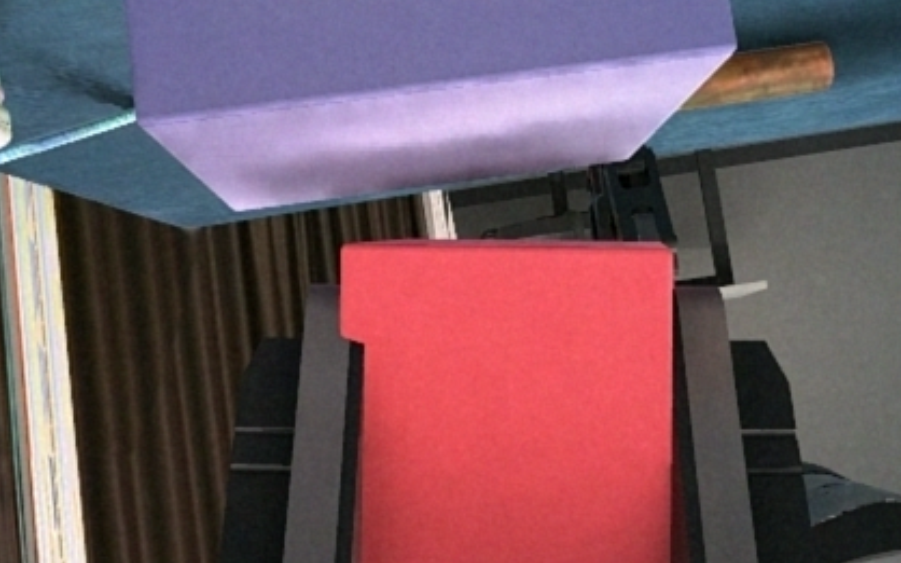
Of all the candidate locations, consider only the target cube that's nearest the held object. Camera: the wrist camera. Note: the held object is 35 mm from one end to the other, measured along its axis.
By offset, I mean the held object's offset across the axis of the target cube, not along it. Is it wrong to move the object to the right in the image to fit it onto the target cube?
Yes
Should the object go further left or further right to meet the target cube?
left
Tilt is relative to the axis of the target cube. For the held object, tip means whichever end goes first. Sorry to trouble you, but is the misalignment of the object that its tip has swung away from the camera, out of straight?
No
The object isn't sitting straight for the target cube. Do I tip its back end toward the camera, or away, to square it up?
Toward
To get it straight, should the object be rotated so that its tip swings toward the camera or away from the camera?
Away from the camera
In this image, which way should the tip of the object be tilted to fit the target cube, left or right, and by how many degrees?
Left, 9 degrees
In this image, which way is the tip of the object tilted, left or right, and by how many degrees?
Right, 9 degrees
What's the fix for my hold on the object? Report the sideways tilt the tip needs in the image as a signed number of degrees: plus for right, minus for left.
-9°
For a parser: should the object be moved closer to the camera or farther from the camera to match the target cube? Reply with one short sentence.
It should be moved closer to the camera.
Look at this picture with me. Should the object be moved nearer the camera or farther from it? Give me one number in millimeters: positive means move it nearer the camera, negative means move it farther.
+20.1 mm
